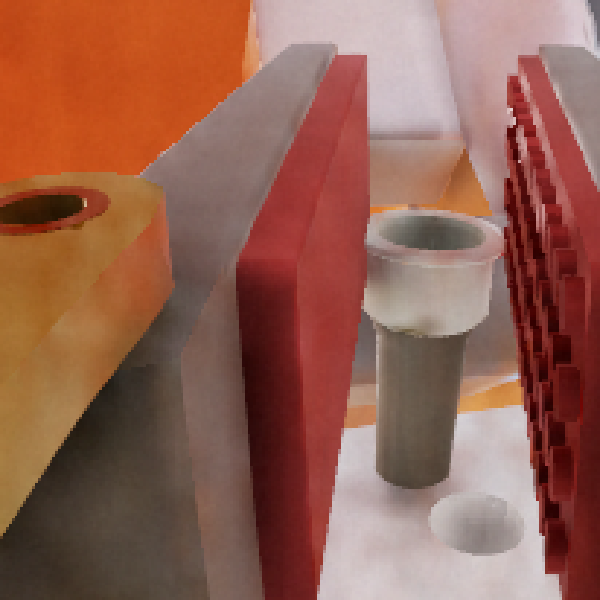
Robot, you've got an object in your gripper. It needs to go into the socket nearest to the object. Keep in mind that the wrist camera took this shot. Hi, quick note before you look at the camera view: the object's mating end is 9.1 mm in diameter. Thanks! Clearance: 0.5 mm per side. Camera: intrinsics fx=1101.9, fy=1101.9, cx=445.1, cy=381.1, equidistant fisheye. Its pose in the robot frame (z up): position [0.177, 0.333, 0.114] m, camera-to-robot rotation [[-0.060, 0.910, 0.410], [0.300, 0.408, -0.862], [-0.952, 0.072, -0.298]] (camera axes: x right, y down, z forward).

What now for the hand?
Tilt the object's back end 7° closer to the camera, pivoting on its leading end. Shift the object 8 mm right and 6 mm closer to the camera. Then slide it straight in.
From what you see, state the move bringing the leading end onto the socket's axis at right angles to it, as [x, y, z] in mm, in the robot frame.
[1.3, 8.0, -5.1]
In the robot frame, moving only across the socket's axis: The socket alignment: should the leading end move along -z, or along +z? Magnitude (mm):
-z, 5 mm
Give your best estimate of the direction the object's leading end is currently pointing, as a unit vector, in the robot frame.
[1.00, -0.05, 0.01]
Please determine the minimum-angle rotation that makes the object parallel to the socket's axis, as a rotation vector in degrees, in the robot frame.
[0, 1, -7]
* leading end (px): (411, 471)
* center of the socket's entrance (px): (477, 522)
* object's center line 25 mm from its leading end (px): (429, 254)
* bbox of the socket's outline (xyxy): [429, 492, 525, 555]
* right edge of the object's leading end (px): (449, 476)
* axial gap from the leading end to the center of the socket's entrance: 1 mm
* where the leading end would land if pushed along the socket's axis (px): (410, 479)
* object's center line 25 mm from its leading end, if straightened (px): (435, 267)
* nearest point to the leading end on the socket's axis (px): (478, 515)
